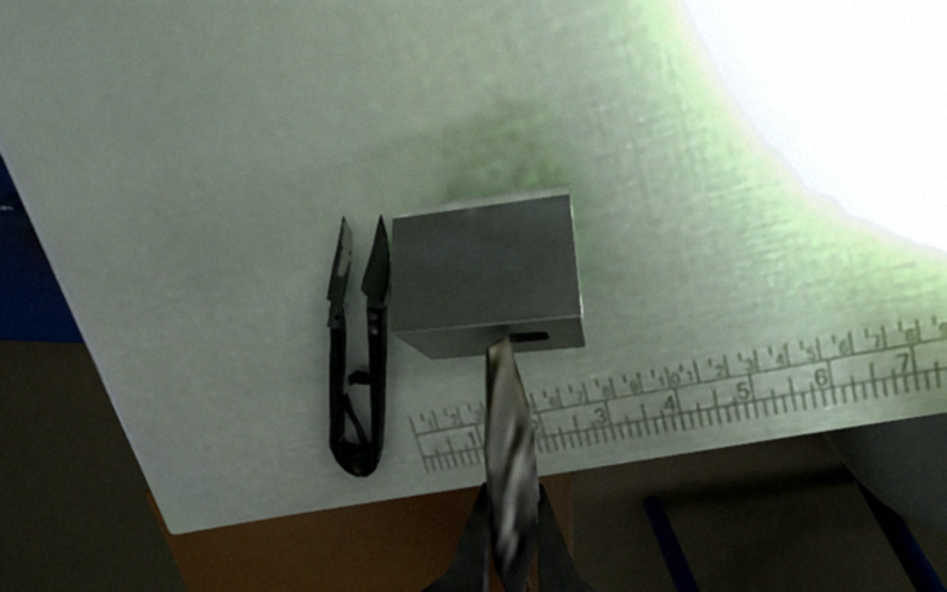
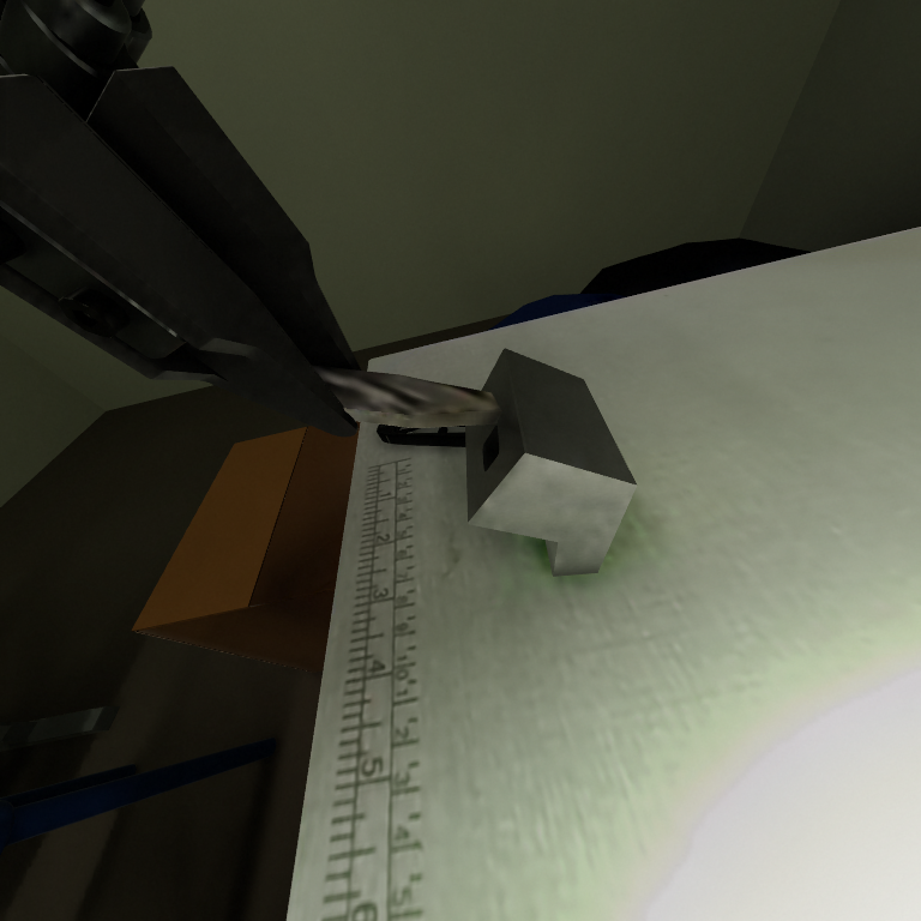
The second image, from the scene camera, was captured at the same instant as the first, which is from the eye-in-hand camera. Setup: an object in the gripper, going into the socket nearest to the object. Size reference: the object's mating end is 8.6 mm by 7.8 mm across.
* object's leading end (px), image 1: (502, 335)
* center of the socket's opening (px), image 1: (527, 337)
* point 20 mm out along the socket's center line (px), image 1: (532, 418)
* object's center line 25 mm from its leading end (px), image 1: (507, 441)
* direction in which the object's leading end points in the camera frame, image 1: [-0.04, -1.00, 0.08]
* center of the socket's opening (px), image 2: (490, 448)
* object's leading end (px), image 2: (499, 414)
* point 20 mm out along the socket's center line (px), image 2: (420, 428)
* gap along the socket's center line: 1.1 mm
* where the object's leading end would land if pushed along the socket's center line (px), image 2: (503, 415)
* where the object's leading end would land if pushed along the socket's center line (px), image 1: (502, 330)
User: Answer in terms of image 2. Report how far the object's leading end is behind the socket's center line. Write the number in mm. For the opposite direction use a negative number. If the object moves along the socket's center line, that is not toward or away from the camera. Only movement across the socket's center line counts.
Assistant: -1.3
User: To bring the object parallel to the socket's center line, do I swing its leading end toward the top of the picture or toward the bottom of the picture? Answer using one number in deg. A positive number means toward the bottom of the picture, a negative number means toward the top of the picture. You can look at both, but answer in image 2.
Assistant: 9
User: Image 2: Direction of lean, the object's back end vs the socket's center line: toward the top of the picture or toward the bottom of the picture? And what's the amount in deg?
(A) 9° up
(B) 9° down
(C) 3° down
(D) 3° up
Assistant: B
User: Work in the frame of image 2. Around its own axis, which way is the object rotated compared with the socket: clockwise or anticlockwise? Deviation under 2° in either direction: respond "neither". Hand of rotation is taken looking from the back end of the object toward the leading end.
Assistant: clockwise
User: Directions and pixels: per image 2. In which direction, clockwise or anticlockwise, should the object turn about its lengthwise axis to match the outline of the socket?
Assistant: anticlockwise
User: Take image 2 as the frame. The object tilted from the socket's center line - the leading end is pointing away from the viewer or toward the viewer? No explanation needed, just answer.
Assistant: toward
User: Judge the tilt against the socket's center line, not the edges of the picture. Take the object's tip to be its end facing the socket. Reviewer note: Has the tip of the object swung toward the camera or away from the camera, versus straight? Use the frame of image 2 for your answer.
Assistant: The tip has swung 11° toward the camera.
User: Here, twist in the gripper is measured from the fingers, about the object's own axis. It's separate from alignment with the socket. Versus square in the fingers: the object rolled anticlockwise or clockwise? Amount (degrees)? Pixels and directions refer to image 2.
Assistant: 9° clockwise
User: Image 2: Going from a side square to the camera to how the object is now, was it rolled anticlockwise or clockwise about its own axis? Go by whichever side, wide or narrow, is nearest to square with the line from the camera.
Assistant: anticlockwise
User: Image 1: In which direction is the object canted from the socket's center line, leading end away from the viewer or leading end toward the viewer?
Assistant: toward
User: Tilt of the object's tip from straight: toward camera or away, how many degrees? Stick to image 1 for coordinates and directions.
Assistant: Toward, 14°
